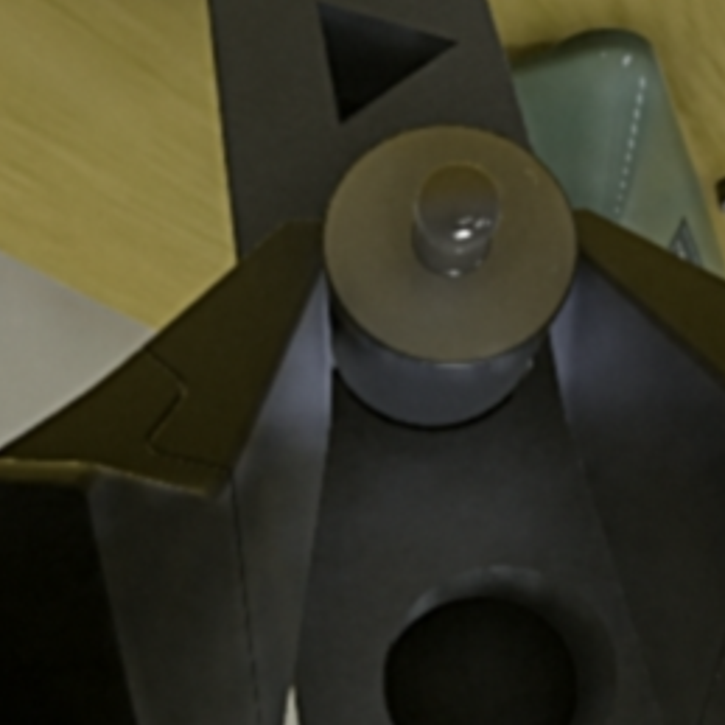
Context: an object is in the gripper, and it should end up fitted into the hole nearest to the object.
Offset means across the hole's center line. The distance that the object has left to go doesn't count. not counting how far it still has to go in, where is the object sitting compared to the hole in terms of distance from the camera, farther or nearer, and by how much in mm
nearer, 2.2 mm
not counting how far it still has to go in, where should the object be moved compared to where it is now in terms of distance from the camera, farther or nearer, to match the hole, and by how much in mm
farther, 2.2 mm
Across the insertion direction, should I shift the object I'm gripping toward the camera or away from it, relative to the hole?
I should shift it away from the camera.
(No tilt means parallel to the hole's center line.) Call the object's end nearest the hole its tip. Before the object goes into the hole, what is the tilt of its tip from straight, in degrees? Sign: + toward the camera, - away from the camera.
-6.4°
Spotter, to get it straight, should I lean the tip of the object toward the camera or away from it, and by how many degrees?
Toward the camera, 6.4°
